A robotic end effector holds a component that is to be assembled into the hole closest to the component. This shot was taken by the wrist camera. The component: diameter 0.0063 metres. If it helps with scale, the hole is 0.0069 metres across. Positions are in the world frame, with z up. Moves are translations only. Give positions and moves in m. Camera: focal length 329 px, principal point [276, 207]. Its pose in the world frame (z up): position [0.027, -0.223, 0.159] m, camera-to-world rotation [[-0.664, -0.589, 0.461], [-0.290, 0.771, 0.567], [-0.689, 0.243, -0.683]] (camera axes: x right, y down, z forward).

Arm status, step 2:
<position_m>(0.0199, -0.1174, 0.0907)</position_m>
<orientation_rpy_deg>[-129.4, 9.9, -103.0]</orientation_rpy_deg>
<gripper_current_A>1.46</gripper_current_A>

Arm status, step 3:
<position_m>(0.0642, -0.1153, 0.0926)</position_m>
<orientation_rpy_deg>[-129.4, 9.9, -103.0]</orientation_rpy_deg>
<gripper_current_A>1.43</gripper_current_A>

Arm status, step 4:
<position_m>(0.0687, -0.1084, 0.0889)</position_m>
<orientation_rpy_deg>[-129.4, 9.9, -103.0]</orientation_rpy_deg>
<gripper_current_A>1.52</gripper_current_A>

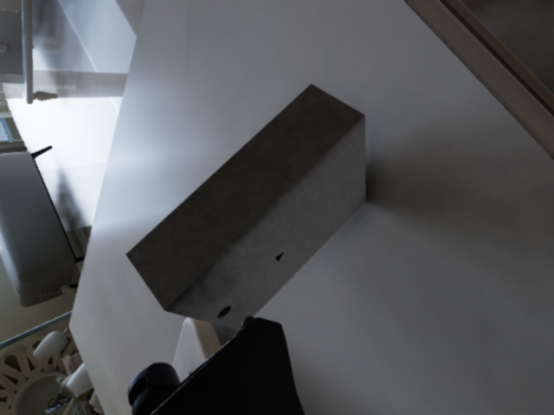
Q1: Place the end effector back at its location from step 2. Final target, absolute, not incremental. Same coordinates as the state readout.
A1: (0.0199, -0.1174, 0.0907)

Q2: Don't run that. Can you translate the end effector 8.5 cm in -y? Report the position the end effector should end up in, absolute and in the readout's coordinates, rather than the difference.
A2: (0.0687, -0.1934, 0.0889)

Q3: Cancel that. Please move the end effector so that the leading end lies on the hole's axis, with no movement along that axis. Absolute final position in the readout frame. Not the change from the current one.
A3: (0.0687, -0.1040, 0.0915)
